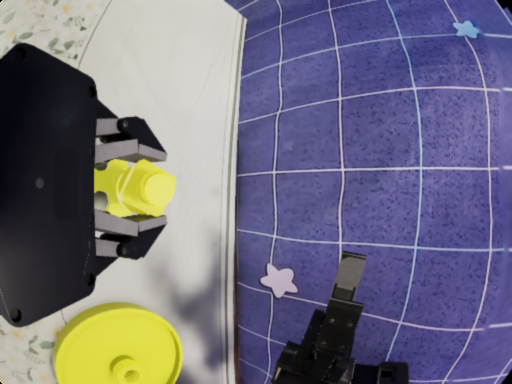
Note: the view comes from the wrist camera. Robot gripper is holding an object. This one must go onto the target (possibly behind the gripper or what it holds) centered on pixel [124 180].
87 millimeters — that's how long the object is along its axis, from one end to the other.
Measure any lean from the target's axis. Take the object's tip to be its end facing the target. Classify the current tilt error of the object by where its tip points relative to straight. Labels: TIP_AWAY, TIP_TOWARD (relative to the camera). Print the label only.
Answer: TIP_AWAY
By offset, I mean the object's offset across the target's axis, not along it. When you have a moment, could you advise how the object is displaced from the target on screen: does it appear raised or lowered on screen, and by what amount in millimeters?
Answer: Lowered, 10 mm
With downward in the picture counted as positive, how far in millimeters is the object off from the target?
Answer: +10 mm
